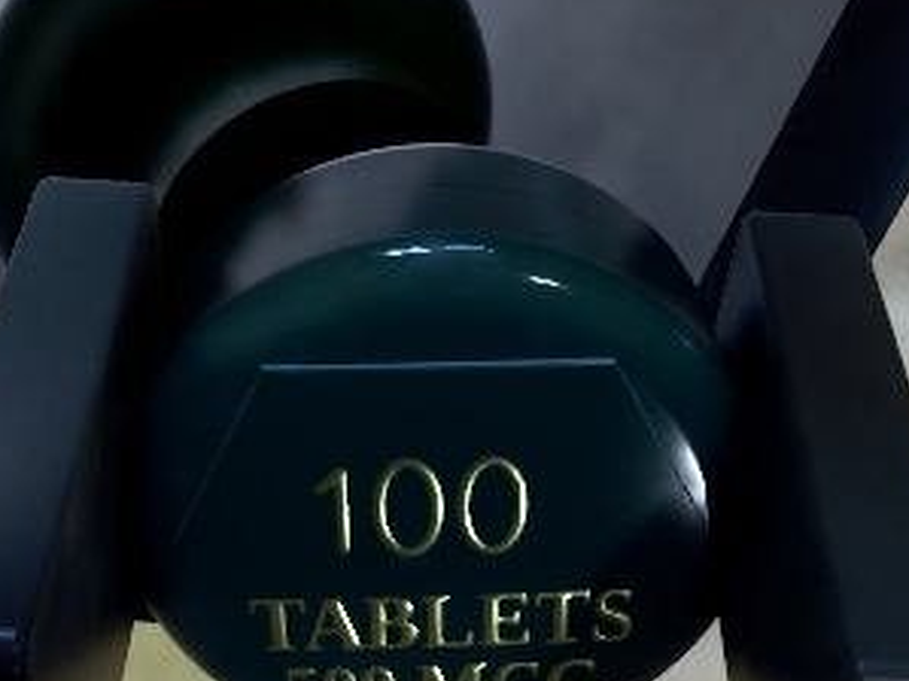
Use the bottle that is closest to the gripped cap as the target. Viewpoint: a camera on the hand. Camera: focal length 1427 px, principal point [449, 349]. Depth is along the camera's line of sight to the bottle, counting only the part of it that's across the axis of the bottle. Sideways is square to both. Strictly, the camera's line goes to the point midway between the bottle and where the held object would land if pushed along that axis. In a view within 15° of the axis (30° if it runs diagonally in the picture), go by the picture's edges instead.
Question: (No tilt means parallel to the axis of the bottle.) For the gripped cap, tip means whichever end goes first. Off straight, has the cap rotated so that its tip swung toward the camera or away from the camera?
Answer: Away from the camera
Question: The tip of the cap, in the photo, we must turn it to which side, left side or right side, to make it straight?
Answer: left
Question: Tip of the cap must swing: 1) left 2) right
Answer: 1
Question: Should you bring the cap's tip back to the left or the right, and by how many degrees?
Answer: The left, 18°
